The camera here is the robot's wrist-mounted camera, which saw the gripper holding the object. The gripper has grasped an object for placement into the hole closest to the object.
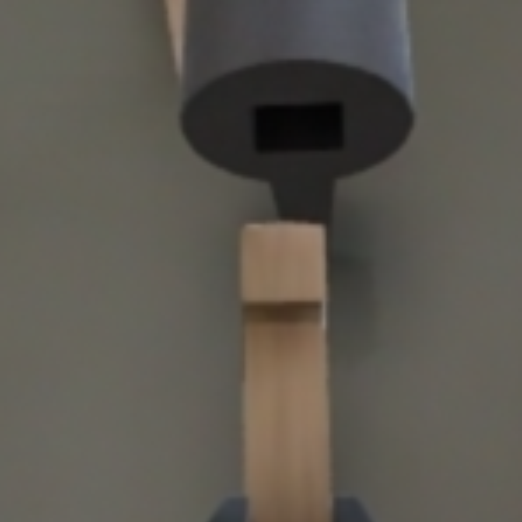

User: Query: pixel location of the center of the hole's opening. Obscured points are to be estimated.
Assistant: (297, 128)
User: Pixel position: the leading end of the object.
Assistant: (282, 227)
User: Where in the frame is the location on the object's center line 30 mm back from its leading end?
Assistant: (287, 447)
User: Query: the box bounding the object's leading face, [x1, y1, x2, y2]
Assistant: [240, 214, 324, 239]
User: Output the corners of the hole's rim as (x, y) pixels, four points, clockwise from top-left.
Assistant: (246, 106), (344, 102), (344, 149), (255, 153)
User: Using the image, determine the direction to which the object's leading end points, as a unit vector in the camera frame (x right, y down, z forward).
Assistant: [-0.03, -0.96, 0.28]
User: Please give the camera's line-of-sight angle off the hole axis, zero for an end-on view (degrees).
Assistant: 58°
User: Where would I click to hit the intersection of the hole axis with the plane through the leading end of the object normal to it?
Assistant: (300, 226)
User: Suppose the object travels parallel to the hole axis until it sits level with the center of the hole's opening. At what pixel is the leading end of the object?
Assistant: (280, 129)
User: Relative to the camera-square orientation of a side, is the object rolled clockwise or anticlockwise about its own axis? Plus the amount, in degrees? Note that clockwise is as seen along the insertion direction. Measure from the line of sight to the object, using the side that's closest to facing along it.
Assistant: 0°
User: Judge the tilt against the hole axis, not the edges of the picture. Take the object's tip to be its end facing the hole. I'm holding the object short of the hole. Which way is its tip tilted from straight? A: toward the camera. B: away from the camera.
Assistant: A
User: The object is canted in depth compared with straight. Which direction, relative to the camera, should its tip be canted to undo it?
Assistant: Away from the camera
